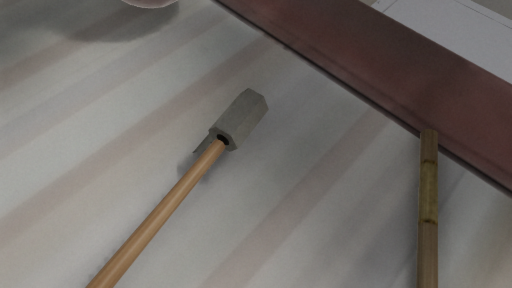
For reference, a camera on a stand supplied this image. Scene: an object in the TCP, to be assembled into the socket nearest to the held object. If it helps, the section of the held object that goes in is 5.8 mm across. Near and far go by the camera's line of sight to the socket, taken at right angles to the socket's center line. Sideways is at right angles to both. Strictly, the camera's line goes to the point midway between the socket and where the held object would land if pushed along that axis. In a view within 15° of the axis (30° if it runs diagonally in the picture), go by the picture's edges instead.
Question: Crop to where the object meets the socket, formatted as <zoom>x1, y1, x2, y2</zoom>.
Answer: <zoom>160, 110, 260, 210</zoom>
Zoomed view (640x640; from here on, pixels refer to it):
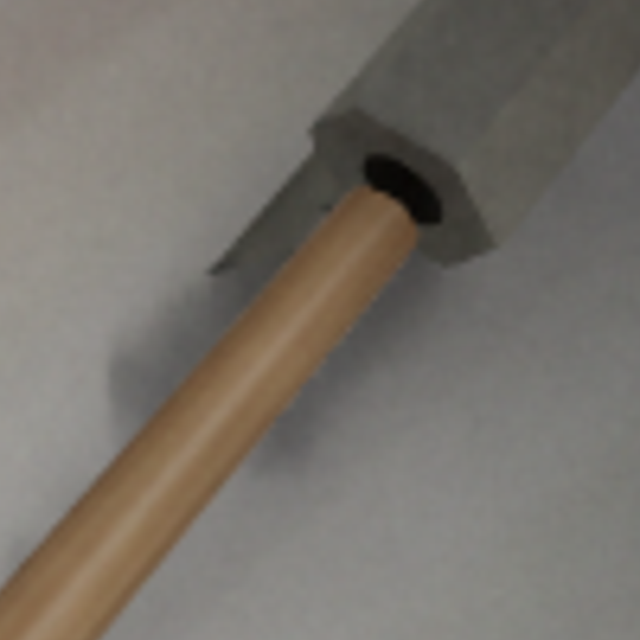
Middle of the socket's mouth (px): (402, 190)
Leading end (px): (386, 214)
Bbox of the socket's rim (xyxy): [361, 154, 442, 225]
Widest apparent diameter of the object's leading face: 86 px
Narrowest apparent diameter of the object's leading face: 42 px
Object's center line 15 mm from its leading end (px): (250, 376)
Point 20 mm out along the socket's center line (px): (215, 418)
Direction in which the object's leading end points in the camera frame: [0.51, -0.67, 0.54]
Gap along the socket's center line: 1.4 mm
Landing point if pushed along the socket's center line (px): (398, 200)
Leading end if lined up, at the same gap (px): (390, 205)
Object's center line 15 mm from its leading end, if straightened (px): (248, 383)

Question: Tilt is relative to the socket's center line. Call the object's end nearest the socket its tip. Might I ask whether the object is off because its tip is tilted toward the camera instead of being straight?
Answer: No

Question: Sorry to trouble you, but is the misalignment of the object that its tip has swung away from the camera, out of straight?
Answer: Yes

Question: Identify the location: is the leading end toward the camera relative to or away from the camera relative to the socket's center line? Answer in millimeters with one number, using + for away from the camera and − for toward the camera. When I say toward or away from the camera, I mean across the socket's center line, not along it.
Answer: 1.5
